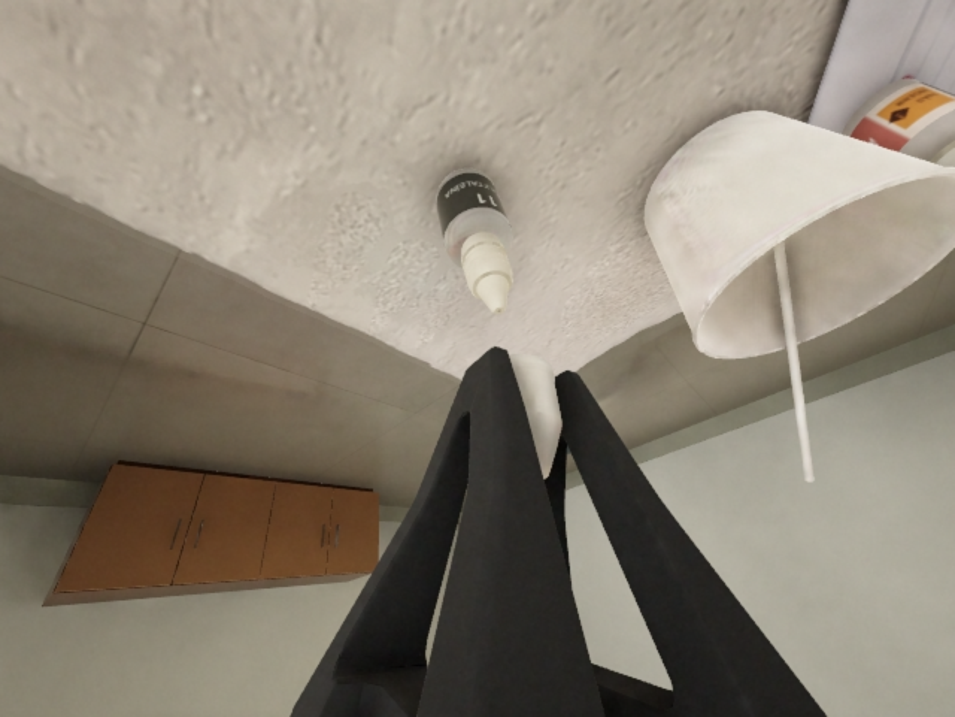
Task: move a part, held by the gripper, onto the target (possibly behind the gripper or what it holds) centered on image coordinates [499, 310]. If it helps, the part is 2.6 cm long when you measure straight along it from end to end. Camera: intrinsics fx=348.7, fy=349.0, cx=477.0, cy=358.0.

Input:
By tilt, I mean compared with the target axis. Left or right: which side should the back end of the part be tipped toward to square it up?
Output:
Right
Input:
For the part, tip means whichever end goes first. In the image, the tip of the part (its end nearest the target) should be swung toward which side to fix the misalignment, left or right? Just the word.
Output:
left
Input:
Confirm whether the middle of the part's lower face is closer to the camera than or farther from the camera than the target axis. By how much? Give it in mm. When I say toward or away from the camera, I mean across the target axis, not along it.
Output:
farther, 5.4 mm
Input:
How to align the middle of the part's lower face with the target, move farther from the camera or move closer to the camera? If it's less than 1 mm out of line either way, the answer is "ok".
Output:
closer
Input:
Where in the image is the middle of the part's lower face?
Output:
[514, 375]
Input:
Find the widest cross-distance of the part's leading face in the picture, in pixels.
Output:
77 px
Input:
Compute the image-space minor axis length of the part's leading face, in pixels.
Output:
40 px
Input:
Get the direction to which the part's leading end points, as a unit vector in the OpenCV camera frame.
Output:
[-0.05, -0.82, 0.56]
